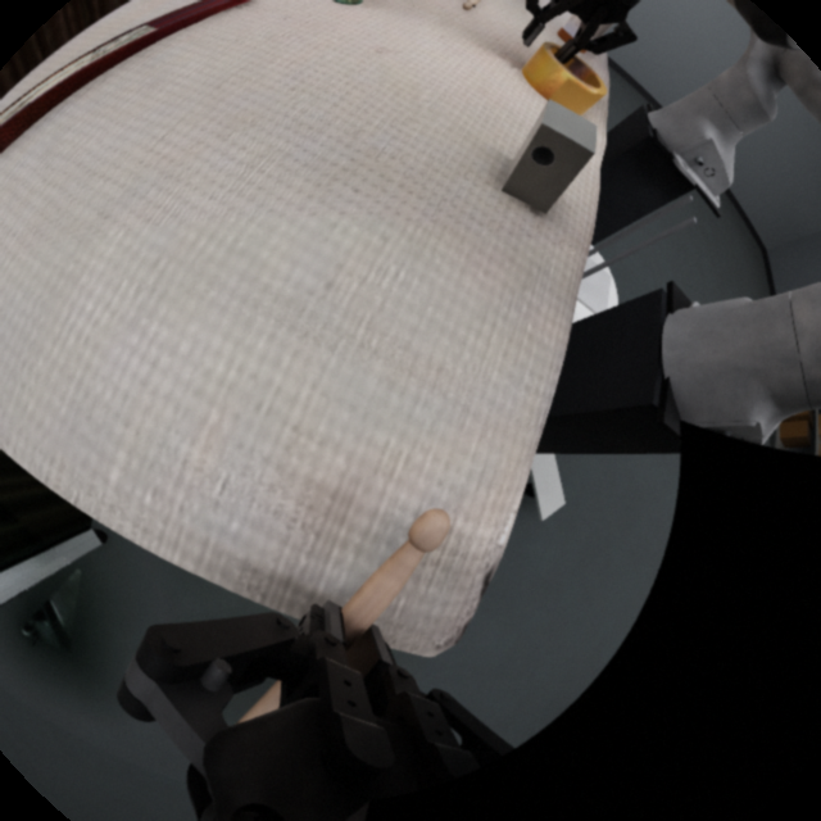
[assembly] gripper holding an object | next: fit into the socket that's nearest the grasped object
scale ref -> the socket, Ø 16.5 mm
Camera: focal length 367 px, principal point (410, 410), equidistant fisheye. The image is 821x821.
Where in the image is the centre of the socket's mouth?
(543, 156)
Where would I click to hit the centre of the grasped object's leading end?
(444, 511)
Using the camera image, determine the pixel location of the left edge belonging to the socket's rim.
(531, 152)
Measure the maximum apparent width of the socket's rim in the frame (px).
24 px
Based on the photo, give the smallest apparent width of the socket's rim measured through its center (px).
18 px
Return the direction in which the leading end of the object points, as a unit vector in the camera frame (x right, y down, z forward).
[0.59, -0.80, -0.01]
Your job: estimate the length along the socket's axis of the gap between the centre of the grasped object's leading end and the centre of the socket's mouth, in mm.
237.0 mm
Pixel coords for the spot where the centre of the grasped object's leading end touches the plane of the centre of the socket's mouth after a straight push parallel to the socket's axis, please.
(555, 152)
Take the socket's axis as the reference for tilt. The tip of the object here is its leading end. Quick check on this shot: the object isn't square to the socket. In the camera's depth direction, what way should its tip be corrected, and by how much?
Away from the camera, 11°
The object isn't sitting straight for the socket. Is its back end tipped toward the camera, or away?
Away
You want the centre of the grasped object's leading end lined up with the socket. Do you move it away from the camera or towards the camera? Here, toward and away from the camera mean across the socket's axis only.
away
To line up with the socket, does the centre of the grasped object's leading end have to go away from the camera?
yes
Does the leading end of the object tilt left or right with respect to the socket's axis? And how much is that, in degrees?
right, 17 degrees
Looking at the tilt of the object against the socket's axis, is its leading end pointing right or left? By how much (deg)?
right, 17 degrees
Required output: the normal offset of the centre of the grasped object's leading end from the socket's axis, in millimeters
9.8 mm
